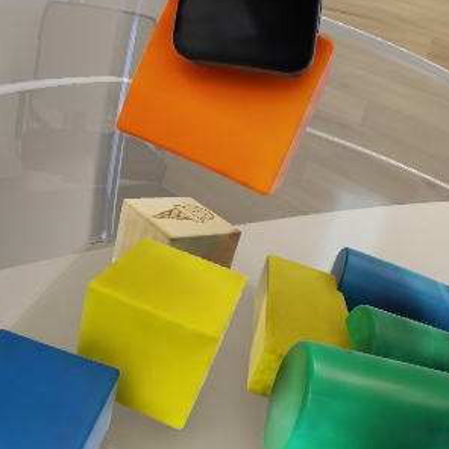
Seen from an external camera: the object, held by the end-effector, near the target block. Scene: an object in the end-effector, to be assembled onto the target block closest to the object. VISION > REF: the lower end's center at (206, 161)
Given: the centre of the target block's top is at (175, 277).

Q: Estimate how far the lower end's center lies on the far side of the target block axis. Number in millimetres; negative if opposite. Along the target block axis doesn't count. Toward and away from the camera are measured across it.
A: 0.0

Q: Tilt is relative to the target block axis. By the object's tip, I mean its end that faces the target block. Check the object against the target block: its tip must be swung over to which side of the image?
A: Right

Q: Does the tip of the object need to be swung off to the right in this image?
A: Yes.

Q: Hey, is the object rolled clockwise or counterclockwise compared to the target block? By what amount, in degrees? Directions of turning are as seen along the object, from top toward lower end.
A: 1° clockwise

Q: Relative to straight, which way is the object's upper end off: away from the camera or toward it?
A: Its upper end is off away from the camera.

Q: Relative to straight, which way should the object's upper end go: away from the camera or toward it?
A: Its upper end should go toward the camera.

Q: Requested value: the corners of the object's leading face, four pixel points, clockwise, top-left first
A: (111, 128), (164, 137), (278, 190), (267, 198)

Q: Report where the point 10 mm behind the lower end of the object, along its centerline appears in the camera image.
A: (226, 116)

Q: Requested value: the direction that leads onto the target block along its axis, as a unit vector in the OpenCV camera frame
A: [-0.24, 0.82, 0.53]

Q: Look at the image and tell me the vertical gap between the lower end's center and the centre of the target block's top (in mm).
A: 27.7

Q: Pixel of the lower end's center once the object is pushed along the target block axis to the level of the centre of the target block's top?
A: (175, 277)

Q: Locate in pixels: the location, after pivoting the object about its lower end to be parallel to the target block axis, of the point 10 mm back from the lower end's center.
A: (218, 114)
